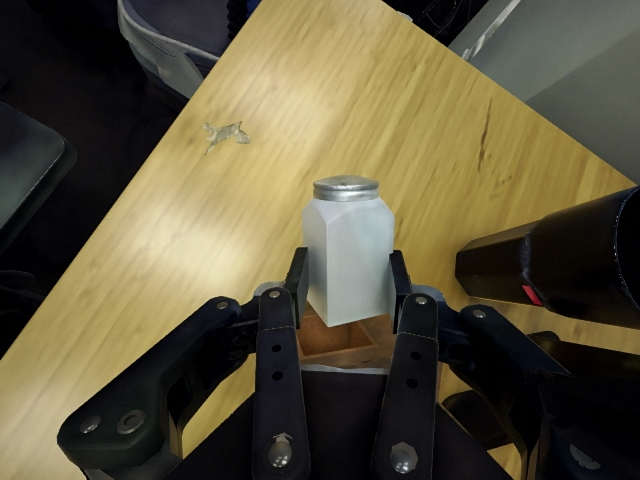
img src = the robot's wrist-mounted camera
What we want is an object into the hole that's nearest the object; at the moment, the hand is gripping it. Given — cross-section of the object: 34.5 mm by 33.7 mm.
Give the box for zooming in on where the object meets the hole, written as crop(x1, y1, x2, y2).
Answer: crop(210, 120, 530, 440)
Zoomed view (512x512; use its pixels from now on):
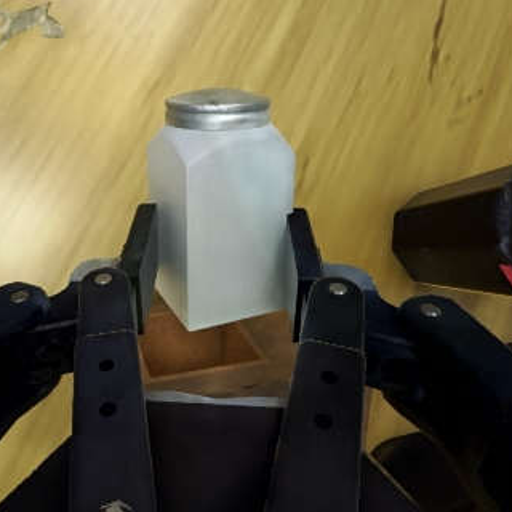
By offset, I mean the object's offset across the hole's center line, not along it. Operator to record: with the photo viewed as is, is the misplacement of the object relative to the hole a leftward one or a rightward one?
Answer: Rightward
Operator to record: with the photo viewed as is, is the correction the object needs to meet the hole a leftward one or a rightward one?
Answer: Leftward
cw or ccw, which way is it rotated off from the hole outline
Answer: ccw
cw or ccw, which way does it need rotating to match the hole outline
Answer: cw
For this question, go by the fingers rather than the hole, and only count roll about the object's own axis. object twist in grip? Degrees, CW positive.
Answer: -27°
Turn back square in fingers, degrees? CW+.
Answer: +27°
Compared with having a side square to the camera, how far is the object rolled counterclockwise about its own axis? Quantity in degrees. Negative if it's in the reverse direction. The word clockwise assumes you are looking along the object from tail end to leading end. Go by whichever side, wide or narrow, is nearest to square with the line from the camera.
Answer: 26
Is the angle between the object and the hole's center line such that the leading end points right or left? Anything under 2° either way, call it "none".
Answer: none
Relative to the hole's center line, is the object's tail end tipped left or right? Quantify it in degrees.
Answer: 1° left
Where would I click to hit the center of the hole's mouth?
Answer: (190, 338)
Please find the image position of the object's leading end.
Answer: (216, 295)
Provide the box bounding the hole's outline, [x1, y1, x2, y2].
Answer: [129, 307, 261, 378]
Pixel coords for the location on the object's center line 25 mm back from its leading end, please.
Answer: (216, 225)
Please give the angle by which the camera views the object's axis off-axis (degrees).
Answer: 61
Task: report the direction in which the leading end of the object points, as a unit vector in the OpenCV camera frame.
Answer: [0.02, 0.96, 0.29]
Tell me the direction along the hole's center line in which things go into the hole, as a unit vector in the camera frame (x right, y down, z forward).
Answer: [0.00, 0.96, 0.26]
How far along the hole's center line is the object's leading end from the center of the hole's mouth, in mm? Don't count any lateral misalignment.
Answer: 16.4 mm
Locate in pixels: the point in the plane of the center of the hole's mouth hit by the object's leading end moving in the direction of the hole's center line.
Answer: (215, 339)
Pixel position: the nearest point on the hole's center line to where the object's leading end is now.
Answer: (191, 294)
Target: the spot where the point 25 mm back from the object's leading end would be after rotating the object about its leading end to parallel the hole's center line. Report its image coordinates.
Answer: (218, 225)
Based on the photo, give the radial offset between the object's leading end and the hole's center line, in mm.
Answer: 8.4
